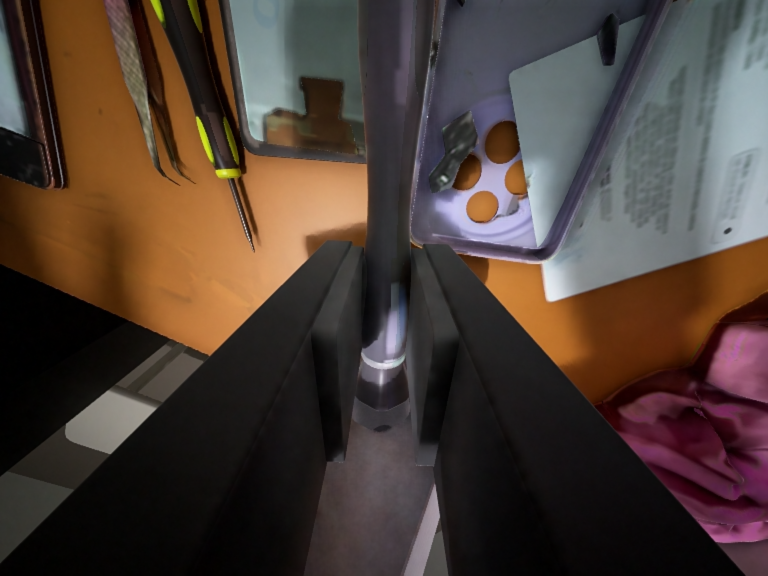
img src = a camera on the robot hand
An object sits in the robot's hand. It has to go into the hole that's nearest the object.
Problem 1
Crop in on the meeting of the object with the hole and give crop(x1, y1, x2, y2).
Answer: crop(250, 220, 550, 520)
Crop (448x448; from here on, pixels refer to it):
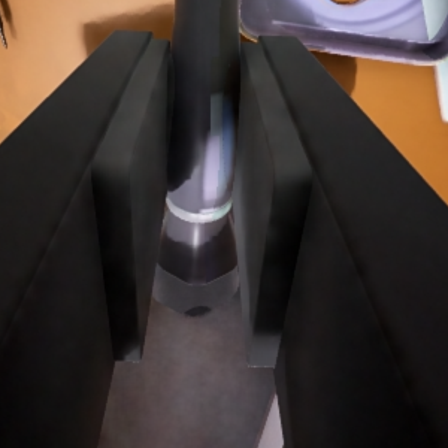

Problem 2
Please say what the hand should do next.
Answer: Tilt the object's tail end 4.7° left, pivoting on its leading end. Move the object 1 mm left and 2 mm toward the camera. Then push it straight in.

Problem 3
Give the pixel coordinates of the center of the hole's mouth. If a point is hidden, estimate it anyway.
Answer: x=194, y=271

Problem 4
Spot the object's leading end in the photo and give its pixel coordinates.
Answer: x=197, y=253

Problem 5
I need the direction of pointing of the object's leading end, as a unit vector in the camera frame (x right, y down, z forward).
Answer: [-0.03, 0.90, 0.44]

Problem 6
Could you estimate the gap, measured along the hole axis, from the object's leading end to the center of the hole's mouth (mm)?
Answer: 3 mm

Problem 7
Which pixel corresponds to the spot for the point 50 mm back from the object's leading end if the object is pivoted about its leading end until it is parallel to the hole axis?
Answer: x=179, y=21

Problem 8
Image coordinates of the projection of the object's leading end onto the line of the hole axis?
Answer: x=193, y=261

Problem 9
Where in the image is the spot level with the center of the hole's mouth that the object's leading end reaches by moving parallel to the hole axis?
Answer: x=198, y=263
